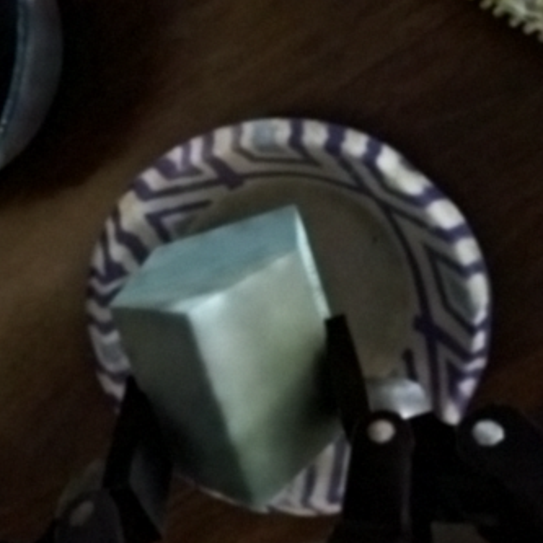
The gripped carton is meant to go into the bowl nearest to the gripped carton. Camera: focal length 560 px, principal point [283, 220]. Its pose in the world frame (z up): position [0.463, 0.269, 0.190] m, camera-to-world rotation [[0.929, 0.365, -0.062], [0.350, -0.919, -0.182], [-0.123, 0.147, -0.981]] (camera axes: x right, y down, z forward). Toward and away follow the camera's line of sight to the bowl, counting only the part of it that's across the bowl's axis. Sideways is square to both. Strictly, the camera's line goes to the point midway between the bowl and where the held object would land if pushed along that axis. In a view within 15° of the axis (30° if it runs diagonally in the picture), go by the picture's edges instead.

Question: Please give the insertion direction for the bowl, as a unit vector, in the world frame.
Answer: [0.00, 0.00, -1.00]
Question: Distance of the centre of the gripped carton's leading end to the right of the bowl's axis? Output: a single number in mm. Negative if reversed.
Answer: -15.8
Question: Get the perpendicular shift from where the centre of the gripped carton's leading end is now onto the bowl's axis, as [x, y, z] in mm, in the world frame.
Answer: [14.8, -11.3, 0.0]
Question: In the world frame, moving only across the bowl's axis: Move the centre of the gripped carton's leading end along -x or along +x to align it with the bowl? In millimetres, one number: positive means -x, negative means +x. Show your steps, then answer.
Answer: Move right ≈ 15.8 mm, along [0.99, -0.10, 0.00]
Move to the far side ≈ 9.7 mm, along [-0.10, -0.99, 0.00]
x: 15.8 × 0.99 + 9.7 × -0.1 = 14.7 mm
Final answer: -14.7
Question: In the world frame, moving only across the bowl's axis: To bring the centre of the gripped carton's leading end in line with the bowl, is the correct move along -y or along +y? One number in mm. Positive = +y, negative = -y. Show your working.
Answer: Move right ≈ 15.8 mm, along [0.99, -0.10, 0.00]
Move to the far side ≈ 9.7 mm, along [-0.10, -0.99, 0.00]
y: 15.8 × -0.1 + 9.7 × -0.99 = -11.2 mm
Final answer: -11.2
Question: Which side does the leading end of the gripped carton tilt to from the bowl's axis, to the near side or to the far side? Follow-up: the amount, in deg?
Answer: near side, 1°
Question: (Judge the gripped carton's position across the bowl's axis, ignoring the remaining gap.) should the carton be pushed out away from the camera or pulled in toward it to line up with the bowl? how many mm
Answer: pushed out away from the camera, 9.7 mm
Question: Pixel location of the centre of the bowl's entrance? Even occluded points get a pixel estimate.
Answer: [278, 330]
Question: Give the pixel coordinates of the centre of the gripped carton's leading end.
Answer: [248, 292]
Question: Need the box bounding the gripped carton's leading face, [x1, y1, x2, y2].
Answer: [156, 203, 337, 374]
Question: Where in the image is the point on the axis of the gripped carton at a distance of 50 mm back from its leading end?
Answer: [236, 360]
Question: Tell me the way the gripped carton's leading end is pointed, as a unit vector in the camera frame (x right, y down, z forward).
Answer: [0.00, -0.23, 0.97]
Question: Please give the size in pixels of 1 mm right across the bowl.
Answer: 2.8
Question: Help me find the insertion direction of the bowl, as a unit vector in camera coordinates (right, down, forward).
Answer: [0.12, -0.15, 0.98]
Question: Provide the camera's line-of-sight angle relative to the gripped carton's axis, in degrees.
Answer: 21°
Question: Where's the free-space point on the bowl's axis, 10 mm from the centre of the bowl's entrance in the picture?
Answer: [275, 340]
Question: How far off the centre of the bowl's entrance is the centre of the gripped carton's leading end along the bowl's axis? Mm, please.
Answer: 6.1 mm
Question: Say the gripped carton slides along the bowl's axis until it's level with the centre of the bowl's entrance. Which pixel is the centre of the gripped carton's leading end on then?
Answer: [251, 287]
